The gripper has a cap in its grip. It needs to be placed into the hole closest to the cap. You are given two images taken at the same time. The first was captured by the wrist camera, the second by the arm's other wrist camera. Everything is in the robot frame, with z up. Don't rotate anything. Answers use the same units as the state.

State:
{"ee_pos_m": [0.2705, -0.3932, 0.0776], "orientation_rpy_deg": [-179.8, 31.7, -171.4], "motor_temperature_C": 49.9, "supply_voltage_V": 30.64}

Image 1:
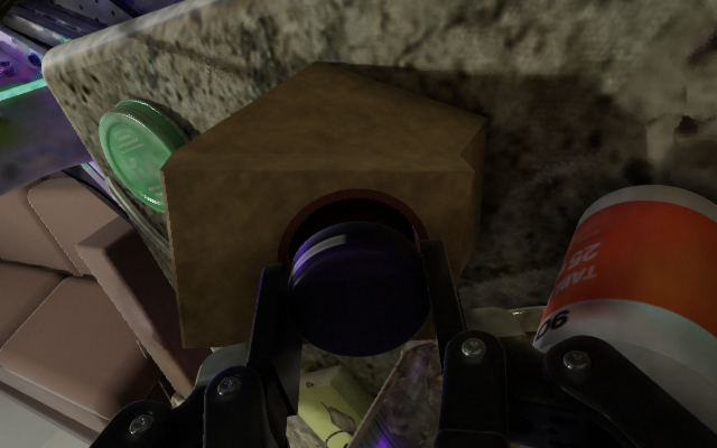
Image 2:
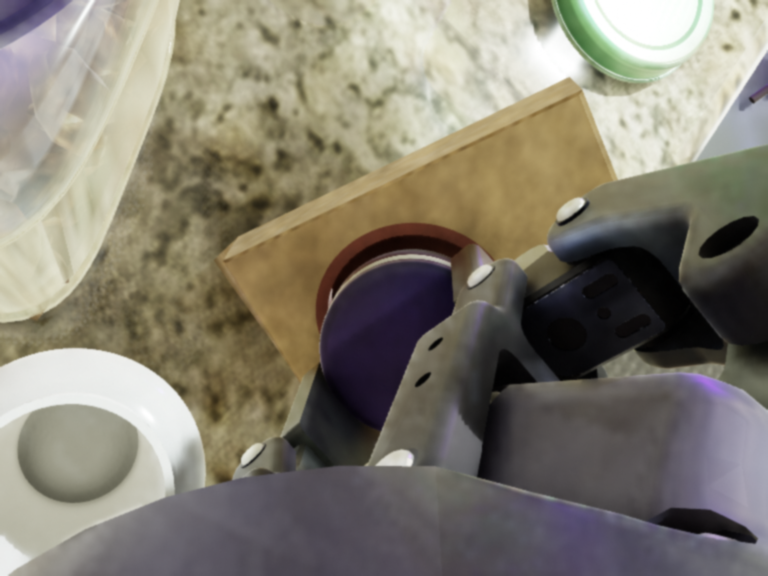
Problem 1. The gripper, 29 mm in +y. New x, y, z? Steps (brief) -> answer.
Now at [0.2705, -0.3932, 0.0776]
Move by [0.0000, 0.0290, 0.0000]
x: 0.2705 + 0.0000 = 0.2705
y: -0.3932 + 0.0290 = -0.3642
z: 0.0776 + 0.0000 = 0.0776
=> [0.2705, -0.3642, 0.0776]
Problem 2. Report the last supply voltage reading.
30.64 V
